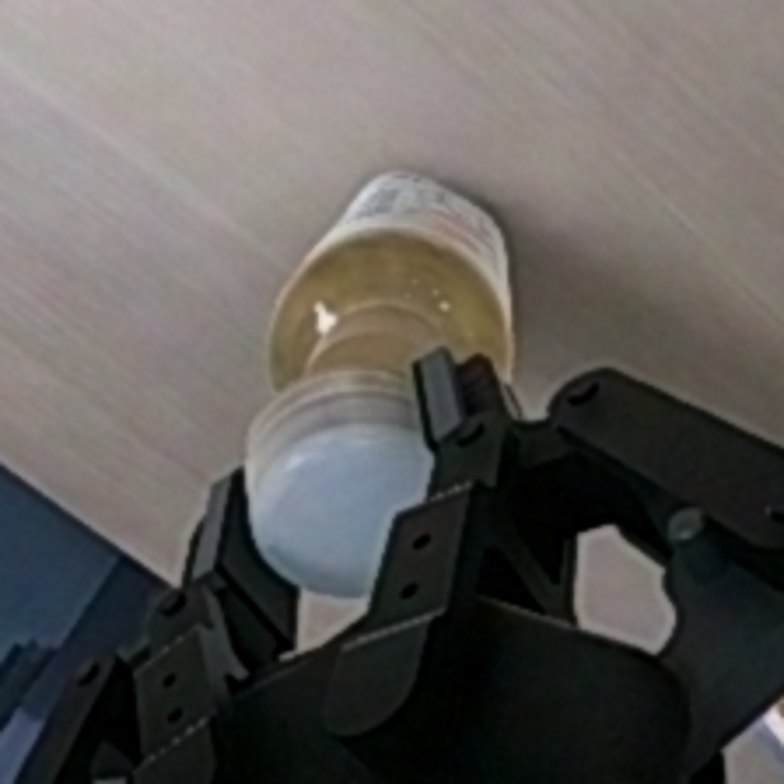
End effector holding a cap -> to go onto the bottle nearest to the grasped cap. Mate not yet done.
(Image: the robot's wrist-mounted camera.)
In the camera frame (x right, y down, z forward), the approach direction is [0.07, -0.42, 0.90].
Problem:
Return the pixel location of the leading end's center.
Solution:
[350, 454]
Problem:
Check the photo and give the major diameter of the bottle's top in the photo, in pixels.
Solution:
162 px
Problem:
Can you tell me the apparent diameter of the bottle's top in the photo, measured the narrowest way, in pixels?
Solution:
151 px
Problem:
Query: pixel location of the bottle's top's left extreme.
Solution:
[296, 390]
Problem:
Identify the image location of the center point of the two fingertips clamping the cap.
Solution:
[354, 464]
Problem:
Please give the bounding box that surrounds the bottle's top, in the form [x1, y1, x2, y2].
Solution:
[295, 333, 456, 485]
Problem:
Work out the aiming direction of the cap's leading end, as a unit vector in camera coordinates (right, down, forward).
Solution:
[-0.13, -0.64, 0.76]
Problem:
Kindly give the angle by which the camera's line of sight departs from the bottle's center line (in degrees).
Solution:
20°
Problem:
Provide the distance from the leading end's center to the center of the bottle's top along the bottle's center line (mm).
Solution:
27.8 mm
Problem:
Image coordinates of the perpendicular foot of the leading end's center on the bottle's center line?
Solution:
[363, 458]
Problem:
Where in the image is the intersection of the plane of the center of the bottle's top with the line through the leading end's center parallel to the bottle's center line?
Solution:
[363, 407]
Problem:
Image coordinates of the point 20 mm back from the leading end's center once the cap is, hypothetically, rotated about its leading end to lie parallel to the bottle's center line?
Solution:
[338, 496]
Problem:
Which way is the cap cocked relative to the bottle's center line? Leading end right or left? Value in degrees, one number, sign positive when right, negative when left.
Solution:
-14
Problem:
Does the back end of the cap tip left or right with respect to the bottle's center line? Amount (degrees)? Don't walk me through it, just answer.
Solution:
right, 14°
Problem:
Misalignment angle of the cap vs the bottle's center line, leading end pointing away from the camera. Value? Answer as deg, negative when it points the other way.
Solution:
-12
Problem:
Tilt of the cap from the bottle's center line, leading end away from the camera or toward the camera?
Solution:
toward
